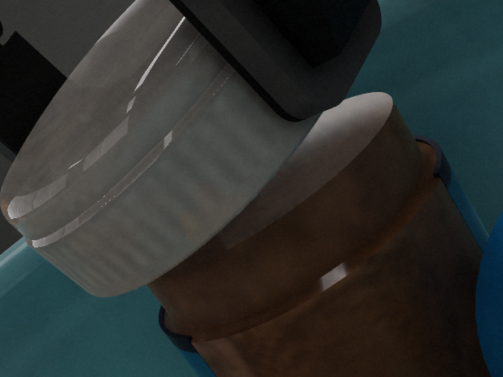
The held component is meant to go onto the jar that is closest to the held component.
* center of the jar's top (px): [254, 182]
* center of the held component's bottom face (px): [204, 152]
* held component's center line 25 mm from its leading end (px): [107, 57]
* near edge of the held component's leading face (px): [245, 209]
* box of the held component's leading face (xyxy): [84, 9, 357, 298]
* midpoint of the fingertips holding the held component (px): [199, 141]
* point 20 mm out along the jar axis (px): [199, 101]
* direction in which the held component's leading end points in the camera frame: [0.71, 0.58, 0.40]
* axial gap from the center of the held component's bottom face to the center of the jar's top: 13 mm
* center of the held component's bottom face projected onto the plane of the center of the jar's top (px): [240, 205]

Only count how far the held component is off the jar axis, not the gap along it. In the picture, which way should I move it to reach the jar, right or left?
right

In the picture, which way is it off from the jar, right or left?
left

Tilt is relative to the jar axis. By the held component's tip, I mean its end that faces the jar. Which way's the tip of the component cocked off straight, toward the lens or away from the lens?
Away

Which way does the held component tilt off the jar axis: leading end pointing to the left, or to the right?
right

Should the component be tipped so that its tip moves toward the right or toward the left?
Its tip should move toward the left.

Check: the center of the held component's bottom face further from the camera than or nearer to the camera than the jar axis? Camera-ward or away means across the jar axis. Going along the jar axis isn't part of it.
nearer
